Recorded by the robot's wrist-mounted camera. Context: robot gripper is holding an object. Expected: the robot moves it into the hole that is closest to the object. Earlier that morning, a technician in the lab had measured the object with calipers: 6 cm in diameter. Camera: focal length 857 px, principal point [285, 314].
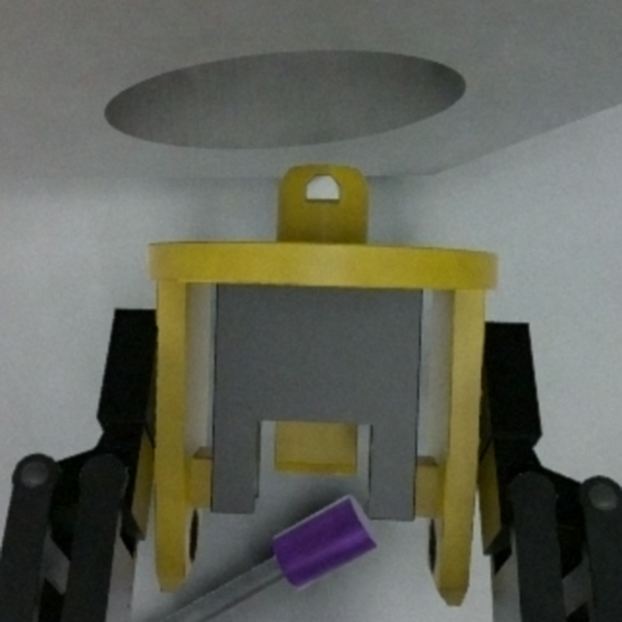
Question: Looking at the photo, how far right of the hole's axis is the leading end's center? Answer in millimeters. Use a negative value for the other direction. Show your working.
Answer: Leading end at [324, 169], hole at [285, 109]
Gap along the axis ≈ 11.0 mm
Pushed straight in, it lands at [319, 106]
Its miss has a component of 34.2 px right
Scale that way ≈ 5.76 px/mm
Offset = 34.2 / 5.76 = 5.9 mm
Final answer: +5.9

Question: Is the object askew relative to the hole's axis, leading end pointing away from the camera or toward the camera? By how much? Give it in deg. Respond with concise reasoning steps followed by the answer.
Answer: If it were straight, the object would be seen about 80° from end-on
It's seen about 82° from end-on
Its rear end leans 82 - 80 = 2° away from the camera, so its leading end points toward the camera
Final answer: Toward, 2°

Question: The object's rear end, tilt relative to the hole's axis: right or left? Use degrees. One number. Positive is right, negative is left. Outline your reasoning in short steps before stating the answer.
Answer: Leading end at [324, 169]
50 mm back along its center line: [315, 456]
If it were straight, that would be at [346, 458]
The difference has a component of 31.1 px left
At about 5.76 px/mm, that's 31.1 / 5.76 = 5.4 mm
Its rear end leans asin(5.4 / 50) = 6° that way, so its leading end points right
Final answer: -6

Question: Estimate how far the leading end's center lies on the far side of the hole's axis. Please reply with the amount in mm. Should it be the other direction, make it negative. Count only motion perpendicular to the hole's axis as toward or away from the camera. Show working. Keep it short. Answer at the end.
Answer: Leading end at [324, 169], hole at [285, 109]
Gap along the axis ≈ 11.0 mm
Pushed straight in, it lands at [319, 106]
Its miss has a component of 0.2 px toward the camera
Scale that way ≈ 1.47 px/mm
Offset = 0.2 / 1.47 = 0.1 mm
Final answer: -0.1

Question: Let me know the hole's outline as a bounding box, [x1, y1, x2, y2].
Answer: [104, 50, 465, 149]

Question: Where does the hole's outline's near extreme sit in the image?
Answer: [276, 52]

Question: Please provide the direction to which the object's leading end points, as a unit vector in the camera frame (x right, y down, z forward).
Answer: [0.03, -1.00, -0.04]
